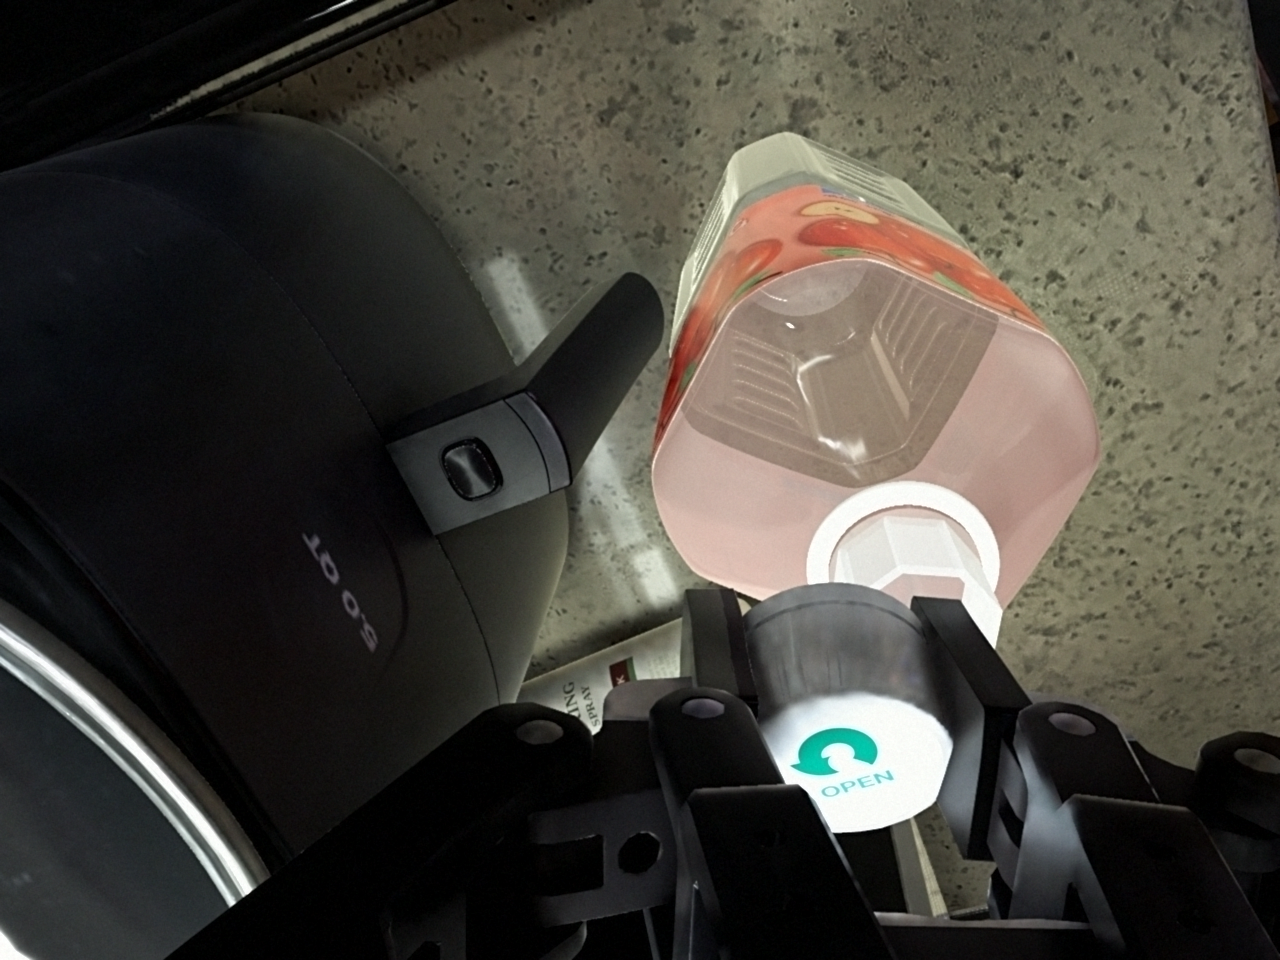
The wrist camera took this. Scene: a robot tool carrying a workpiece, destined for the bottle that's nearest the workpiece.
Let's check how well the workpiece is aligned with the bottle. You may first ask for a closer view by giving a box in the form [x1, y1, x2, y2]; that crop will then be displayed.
[550, 400, 1080, 930]
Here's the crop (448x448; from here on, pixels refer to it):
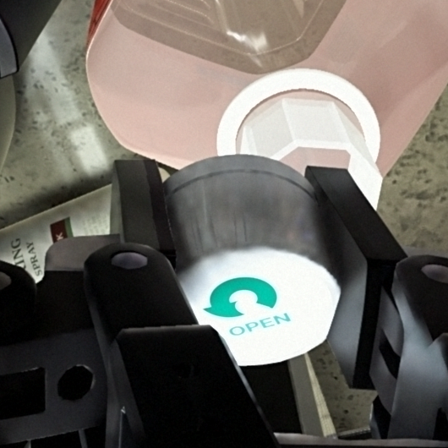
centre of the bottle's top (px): (313, 197)
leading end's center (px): (232, 218)
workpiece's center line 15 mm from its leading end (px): (242, 283)
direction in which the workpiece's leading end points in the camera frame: [0.03, -0.59, 0.81]
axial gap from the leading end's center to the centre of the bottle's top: 7 mm
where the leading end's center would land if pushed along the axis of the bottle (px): (228, 199)
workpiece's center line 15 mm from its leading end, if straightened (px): (240, 269)

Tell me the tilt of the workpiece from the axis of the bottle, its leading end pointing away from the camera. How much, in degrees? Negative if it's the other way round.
-12

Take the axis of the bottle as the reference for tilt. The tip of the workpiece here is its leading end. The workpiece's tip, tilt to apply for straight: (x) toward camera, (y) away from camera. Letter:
y
